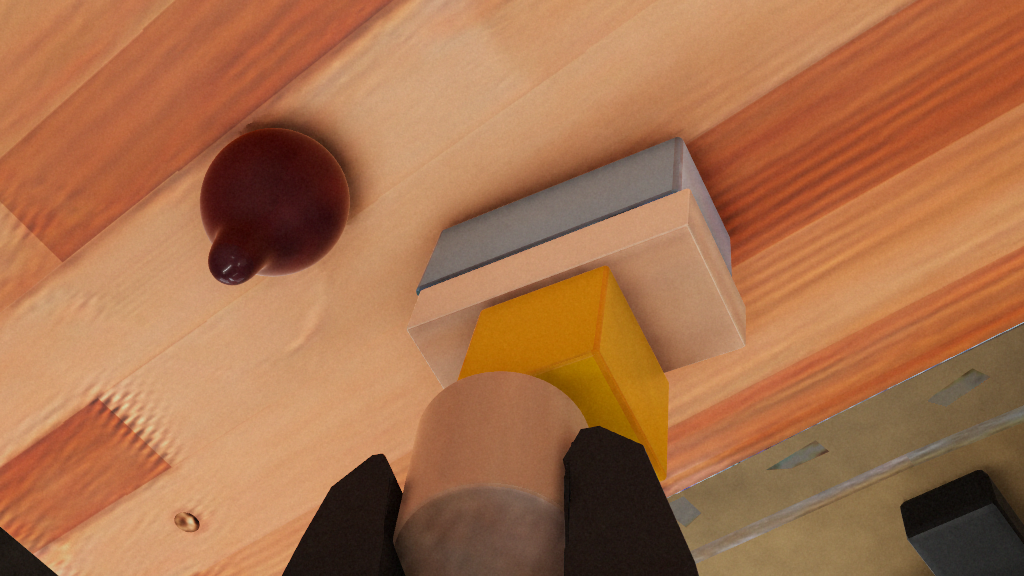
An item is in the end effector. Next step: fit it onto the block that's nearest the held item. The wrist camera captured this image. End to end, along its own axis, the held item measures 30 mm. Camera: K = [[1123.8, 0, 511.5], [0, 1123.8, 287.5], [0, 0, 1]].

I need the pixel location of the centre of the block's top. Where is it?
(558, 441)
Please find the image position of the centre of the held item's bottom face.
(503, 444)
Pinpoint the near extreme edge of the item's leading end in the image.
(517, 370)
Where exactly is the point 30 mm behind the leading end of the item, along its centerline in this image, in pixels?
(492, 567)
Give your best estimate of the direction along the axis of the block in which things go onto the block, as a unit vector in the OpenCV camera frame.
[0.14, -0.50, 0.85]
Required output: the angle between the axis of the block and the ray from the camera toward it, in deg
39°
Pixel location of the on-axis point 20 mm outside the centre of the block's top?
(545, 520)
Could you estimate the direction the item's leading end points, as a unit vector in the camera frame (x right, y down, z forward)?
[0.05, -0.46, 0.89]
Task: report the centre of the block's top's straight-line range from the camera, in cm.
19.5 cm
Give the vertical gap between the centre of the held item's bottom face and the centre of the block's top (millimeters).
7.0 mm
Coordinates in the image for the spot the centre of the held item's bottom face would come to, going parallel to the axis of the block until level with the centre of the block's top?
(509, 419)
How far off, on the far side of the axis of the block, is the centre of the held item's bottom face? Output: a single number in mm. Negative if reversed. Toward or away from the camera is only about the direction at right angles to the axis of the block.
-2.6
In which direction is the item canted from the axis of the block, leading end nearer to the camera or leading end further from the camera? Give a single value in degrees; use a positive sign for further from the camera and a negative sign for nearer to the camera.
+4
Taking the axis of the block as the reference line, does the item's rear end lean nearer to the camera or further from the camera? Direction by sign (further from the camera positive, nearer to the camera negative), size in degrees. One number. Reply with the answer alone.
-4
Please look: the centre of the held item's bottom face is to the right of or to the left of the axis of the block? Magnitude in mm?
left, 9.0 mm
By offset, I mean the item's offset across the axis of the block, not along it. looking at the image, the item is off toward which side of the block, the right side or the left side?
the left side
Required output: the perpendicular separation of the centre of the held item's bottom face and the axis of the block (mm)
9.3 mm
